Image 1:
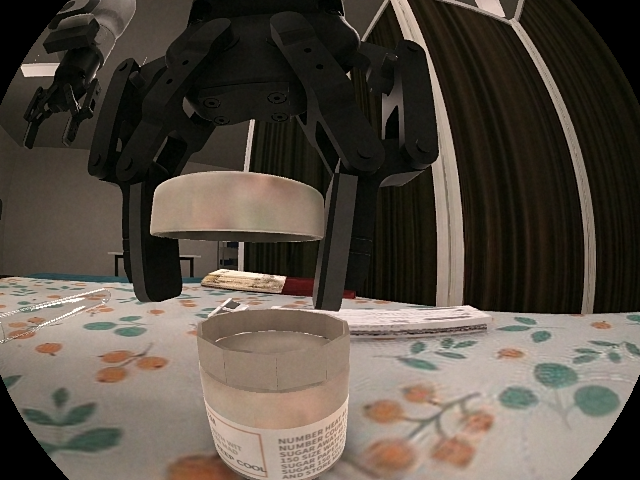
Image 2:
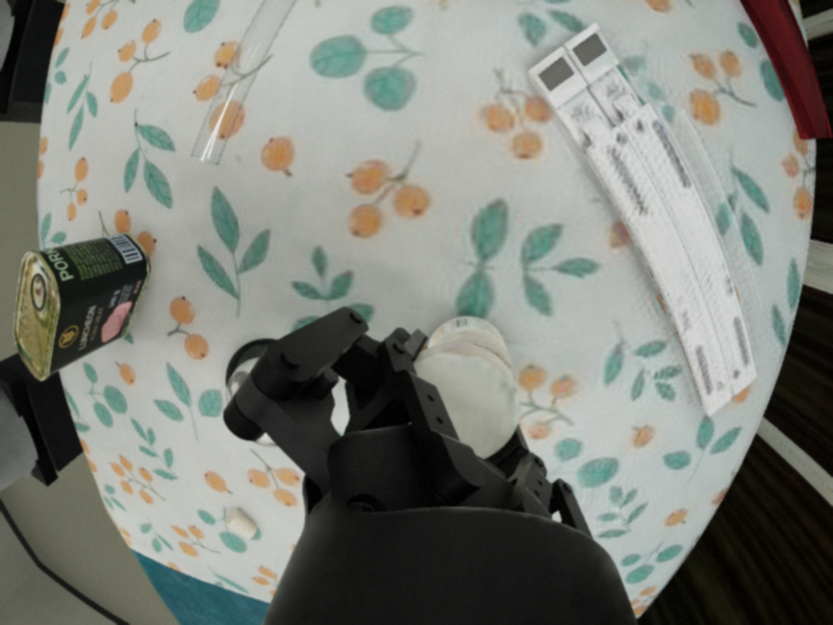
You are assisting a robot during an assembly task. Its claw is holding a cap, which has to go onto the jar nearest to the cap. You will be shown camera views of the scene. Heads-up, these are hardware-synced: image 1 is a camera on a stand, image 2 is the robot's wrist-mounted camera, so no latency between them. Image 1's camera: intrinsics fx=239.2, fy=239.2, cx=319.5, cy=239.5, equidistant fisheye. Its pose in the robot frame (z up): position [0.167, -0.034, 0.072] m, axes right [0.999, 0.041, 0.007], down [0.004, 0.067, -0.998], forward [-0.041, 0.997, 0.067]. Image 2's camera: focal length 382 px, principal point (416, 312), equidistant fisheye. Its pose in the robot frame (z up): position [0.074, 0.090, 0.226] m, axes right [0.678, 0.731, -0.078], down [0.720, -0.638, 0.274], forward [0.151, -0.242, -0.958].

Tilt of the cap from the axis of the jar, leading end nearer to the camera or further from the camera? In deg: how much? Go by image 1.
further, 1 deg

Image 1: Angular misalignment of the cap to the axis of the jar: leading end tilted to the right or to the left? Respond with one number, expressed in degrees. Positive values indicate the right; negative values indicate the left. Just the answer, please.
0
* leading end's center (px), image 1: (237, 238)
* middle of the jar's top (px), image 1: (272, 324)
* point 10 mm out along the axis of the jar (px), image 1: (272, 293)
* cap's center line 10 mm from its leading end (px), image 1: (238, 206)
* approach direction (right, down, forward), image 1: [-0.01, 1.00, -0.07]
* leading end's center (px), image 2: (454, 400)
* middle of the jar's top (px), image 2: (470, 388)
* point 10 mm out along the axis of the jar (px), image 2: (471, 397)
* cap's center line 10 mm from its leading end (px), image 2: (455, 412)
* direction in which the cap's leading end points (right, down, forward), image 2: [0.09, -0.28, 0.96]
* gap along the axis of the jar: 27.2 mm
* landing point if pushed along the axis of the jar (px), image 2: (454, 374)
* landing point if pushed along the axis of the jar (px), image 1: (238, 322)

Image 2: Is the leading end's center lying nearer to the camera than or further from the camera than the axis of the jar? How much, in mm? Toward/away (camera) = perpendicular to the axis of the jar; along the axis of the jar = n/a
nearer, 8.5 mm

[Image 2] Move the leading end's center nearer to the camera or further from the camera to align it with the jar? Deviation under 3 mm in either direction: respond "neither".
further
